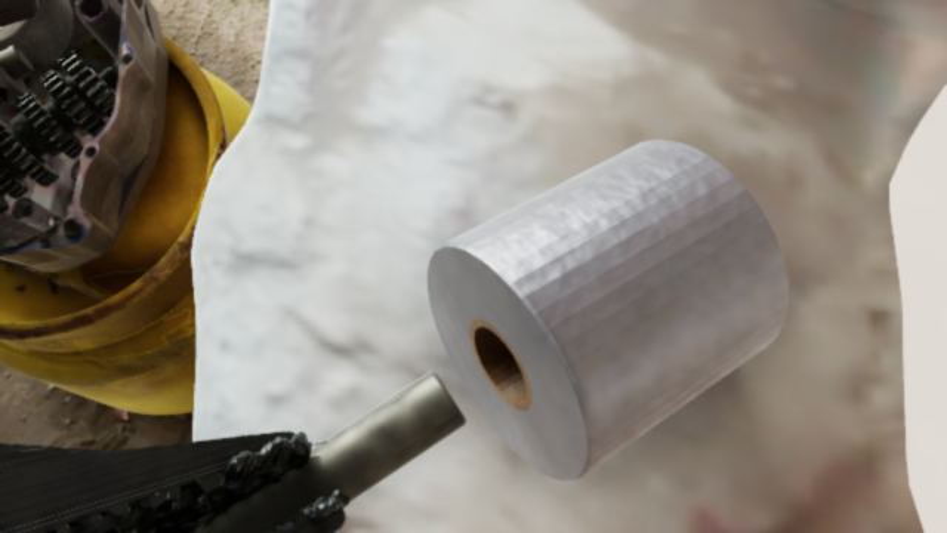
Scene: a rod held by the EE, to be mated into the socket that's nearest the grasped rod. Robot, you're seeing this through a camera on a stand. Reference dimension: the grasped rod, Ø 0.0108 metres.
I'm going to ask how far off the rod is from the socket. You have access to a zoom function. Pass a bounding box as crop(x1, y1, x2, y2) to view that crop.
crop(240, 143, 630, 533)
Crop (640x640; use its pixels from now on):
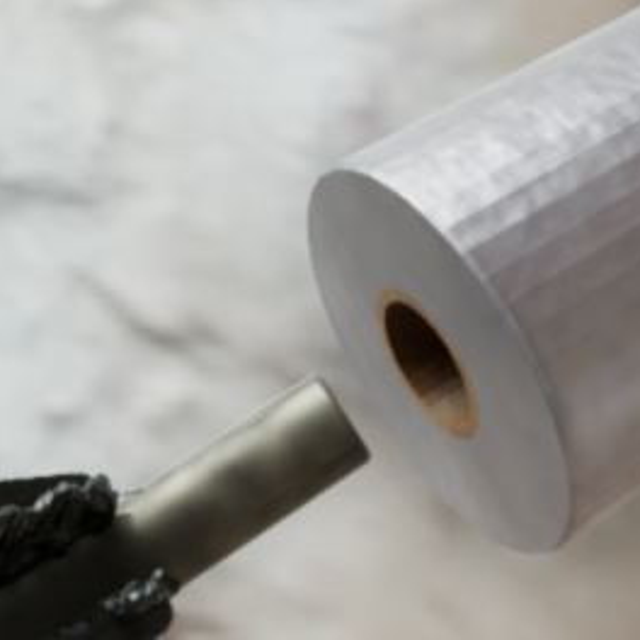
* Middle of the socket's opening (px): (425, 364)
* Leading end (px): (345, 414)
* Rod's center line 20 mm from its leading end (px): (183, 522)
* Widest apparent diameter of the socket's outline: 142 px
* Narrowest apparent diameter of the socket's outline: 51 px
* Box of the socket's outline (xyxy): [384, 301, 469, 426]
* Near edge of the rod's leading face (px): (346, 414)
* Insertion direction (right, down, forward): [0.81, -0.43, 0.39]
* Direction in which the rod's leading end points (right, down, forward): [0.83, -0.54, 0.12]
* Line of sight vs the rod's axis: 89.6 deg
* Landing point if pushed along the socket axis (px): (427, 364)
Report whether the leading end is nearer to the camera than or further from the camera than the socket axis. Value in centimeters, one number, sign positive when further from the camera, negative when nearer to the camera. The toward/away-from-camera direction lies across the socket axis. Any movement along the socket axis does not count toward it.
-0.04
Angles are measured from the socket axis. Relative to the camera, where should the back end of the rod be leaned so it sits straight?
Toward the camera
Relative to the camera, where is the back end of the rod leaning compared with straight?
Away from the camera
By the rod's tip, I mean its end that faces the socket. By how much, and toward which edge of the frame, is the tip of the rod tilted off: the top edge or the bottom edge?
2.5° toward the top edge
